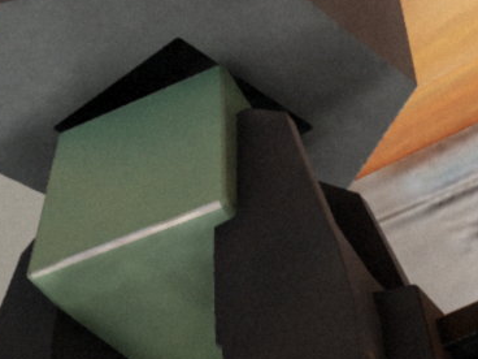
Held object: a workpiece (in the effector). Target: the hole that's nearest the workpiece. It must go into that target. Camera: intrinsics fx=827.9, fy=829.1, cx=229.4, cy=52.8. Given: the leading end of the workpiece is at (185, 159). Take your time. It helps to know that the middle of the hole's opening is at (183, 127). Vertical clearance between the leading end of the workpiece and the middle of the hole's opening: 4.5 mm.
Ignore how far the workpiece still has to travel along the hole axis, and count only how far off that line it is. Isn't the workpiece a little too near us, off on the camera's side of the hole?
No

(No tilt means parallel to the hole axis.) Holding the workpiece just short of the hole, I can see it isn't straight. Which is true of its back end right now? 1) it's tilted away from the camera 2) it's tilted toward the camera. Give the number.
2

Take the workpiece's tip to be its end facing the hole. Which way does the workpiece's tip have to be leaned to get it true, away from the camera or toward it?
Toward

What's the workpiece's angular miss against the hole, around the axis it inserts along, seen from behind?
18 degrees clockwise

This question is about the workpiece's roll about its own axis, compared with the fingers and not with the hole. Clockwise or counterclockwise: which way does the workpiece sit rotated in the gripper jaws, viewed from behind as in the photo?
Clockwise

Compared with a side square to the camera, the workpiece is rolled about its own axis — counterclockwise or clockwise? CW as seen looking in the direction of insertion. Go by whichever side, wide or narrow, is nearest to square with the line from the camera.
counterclockwise
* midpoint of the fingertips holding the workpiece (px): (191, 208)
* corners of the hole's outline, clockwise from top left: (52, 128), (178, 36), (315, 127), (187, 200)
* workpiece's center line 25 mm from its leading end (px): (180, 285)
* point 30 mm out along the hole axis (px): (175, 301)
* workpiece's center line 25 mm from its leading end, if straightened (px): (179, 306)
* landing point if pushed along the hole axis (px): (186, 137)
